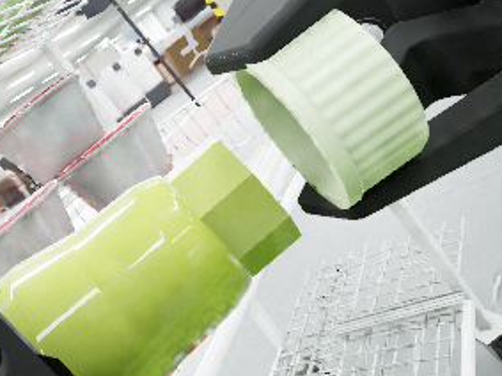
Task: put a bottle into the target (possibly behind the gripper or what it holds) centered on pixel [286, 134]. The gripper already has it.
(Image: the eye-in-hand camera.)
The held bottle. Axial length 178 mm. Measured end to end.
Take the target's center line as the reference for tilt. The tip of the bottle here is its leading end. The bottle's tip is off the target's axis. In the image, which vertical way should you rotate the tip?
Down
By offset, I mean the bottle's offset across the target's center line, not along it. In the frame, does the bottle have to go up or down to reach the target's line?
It has to go up in the frame.
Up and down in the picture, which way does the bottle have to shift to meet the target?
Up
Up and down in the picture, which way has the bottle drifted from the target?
Down
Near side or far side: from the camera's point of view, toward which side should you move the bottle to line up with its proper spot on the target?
Near side
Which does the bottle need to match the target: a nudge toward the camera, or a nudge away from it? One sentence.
It needs a nudge toward the camera.
